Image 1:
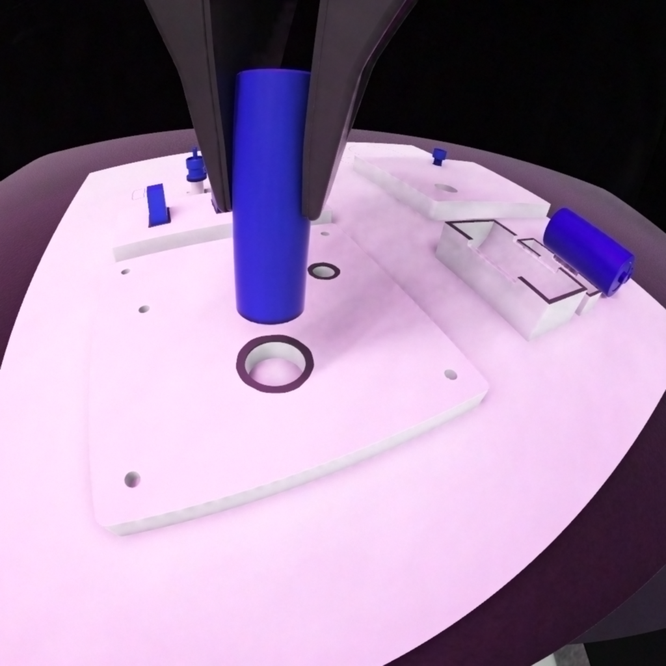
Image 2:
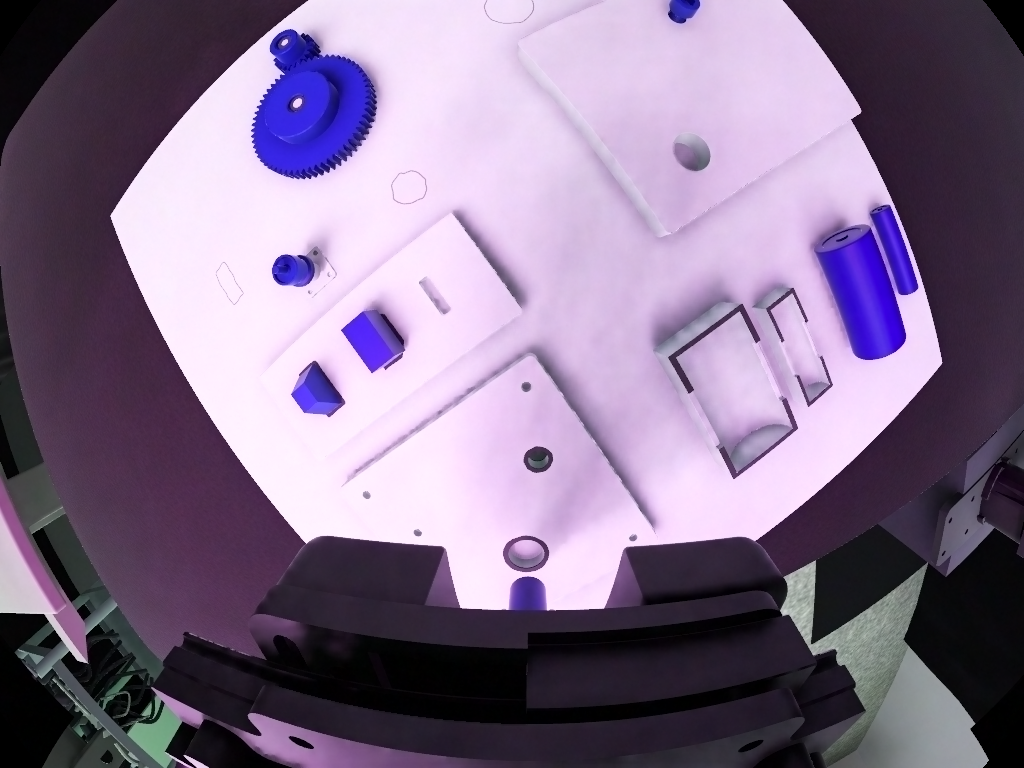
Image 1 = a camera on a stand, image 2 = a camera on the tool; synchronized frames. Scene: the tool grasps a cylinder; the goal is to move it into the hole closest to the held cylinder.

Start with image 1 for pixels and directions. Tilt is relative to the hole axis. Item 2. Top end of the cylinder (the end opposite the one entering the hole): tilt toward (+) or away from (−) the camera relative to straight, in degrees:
-7.1°
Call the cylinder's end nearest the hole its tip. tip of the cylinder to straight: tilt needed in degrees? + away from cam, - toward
+7.1°
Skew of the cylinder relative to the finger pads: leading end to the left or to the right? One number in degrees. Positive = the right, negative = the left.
0.0
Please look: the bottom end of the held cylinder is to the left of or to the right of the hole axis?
Left
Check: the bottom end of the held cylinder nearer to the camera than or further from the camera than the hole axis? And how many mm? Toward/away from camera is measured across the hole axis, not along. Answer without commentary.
Nearer, 4 mm
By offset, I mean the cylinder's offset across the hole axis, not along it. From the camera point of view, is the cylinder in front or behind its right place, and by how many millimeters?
In front, 4 mm
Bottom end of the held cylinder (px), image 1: (270, 306)
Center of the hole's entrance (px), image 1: (275, 361)
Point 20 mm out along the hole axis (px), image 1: (273, 306)
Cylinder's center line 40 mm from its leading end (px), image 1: (276, 120)
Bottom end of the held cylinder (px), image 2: (527, 590)
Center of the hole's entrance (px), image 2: (526, 554)
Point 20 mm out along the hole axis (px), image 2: (526, 580)
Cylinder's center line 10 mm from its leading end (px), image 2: (527, 603)
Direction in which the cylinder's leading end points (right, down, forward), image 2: [0.04, -0.09, 1.00]
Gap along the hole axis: 23 mm
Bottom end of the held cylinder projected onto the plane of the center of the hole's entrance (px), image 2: (527, 560)
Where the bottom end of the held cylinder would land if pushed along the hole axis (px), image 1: (273, 371)
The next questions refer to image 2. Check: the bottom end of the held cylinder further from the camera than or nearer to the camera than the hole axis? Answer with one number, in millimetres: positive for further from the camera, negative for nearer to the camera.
4
